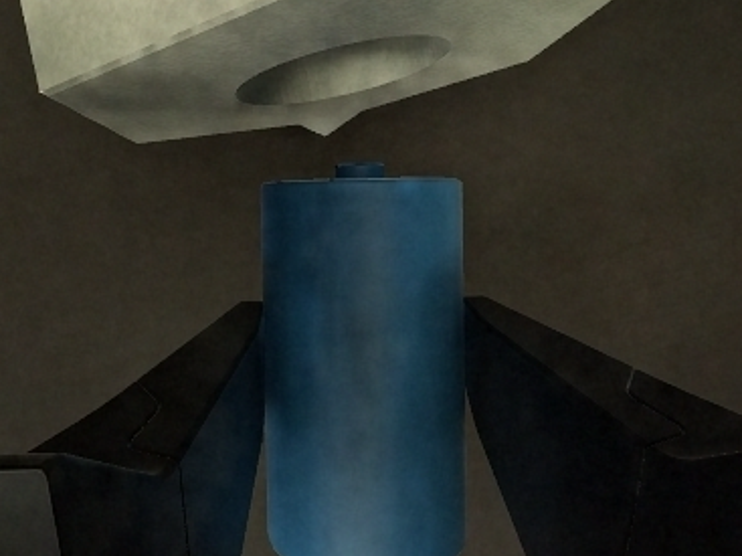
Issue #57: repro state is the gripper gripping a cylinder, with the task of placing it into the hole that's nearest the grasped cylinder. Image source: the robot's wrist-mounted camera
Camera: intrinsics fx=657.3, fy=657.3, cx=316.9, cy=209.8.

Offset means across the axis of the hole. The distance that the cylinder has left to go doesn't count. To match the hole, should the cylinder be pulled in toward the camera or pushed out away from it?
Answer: Pulled in
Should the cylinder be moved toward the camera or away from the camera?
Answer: toward the camera
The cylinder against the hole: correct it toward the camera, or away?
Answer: toward the camera
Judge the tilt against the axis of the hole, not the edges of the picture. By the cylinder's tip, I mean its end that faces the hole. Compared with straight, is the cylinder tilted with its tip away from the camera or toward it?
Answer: It's tilted with its tip toward the camera.
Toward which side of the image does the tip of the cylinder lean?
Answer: Right
